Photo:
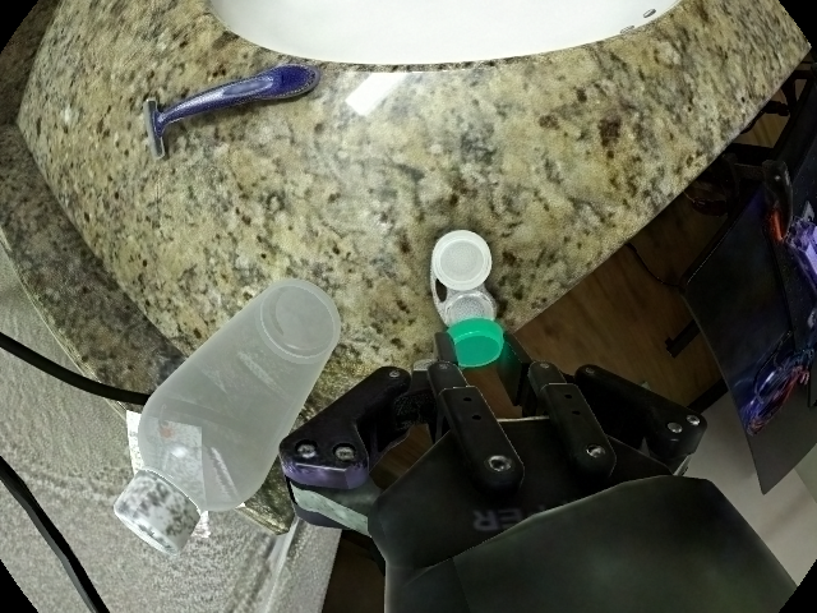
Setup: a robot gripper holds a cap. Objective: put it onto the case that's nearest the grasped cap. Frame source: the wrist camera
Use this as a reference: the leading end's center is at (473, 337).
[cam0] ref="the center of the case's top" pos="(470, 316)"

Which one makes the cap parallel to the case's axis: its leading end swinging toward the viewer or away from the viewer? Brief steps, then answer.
If it were straight, the cap would be seen about 32° from end-on
It's seen about 52° from end-on
Its rear end leans 52 - 32 = 20° away from the viewer, so its leading end points toward the viewer
=> away
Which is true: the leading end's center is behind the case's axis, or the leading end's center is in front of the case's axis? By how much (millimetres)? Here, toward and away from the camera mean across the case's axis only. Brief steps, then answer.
Leading end at (473, 337), case at (470, 316)
Gap along the axis ≈ 16.7 mm
Pushed straight on, it lands at (471, 322)
Its miss has a component of 6.0 px away from the viewer
Scale that way ≈ 1.57 px/mm
Offset = 6.0 / 1.57 = 3.8 mm
=> behind, 3.8 mm
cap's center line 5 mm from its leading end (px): (474, 345)
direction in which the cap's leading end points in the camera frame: [0.01, -0.72, 0.70]
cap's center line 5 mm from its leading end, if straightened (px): (474, 343)
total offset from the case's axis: 3.8 mm
